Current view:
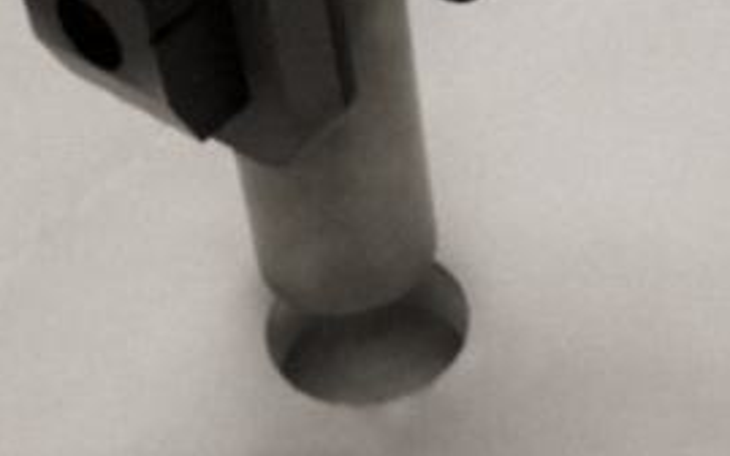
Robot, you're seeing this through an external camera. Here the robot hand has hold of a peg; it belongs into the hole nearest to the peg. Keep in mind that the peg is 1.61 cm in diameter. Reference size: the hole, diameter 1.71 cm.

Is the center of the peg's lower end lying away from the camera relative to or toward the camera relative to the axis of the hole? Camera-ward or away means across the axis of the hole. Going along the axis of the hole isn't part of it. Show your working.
Leading end at (347, 248), hole at (367, 321)
Gap along the axis ≈ 0.6 mm
Pushed straight in, it lands at (348, 252)
Its miss has a component of 71.1 px away from the camera
Scale that way ≈ 8.67 px/mm
Offset = 71.1 / 8.67 = 8.2 mm
Answer: away
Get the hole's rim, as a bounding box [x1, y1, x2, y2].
[267, 246, 468, 403]
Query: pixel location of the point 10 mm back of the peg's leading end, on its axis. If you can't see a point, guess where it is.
(333, 165)
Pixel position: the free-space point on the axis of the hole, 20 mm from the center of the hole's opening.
(343, 148)
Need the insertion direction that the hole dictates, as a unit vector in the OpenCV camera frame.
[0.06, 0.83, 0.55]
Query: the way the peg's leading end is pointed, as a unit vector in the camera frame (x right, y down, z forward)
[0.08, 0.83, 0.55]
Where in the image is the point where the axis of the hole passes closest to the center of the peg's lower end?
(366, 316)
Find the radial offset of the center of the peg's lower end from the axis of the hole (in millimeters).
8.2 mm
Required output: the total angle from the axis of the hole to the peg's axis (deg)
1 deg
